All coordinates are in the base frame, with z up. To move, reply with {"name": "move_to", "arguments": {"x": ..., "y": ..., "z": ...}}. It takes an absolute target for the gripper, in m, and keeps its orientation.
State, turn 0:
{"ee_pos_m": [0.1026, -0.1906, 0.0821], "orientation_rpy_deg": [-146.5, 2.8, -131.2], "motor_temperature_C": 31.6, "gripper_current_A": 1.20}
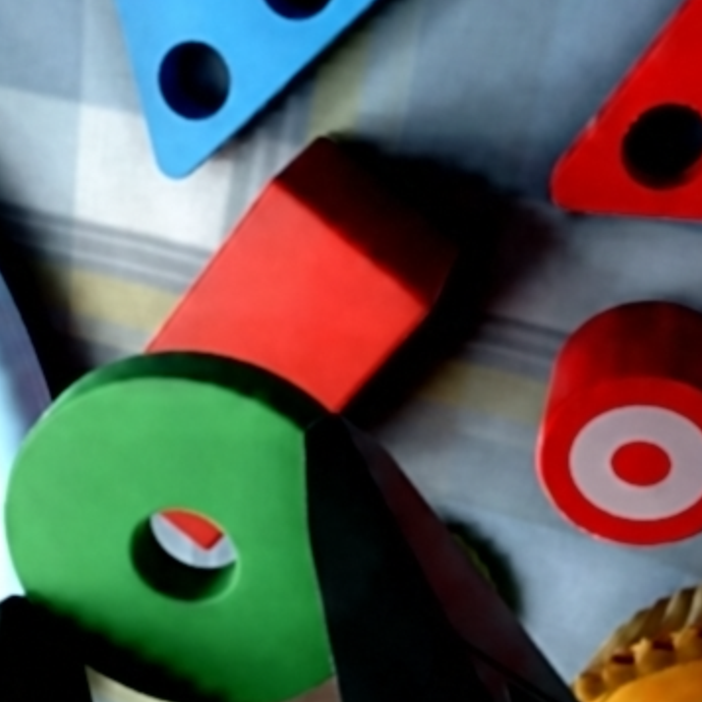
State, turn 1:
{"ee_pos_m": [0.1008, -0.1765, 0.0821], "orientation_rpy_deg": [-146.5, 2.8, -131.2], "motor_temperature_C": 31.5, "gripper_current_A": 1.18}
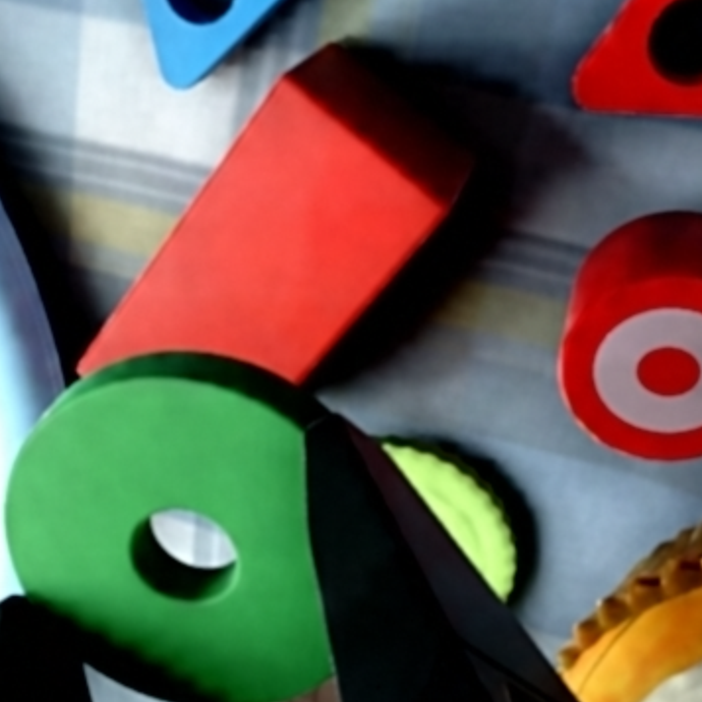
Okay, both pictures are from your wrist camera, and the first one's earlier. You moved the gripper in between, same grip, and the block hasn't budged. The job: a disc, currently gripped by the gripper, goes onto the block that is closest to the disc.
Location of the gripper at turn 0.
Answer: [0.1026, -0.1906, 0.0821]

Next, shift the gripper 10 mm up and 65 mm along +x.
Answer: {"name": "move_to", "arguments": {"x": 0.1658, "y": -0.1765, "z": 0.0921}}

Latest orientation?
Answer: [-146.5, 2.8, -131.2]
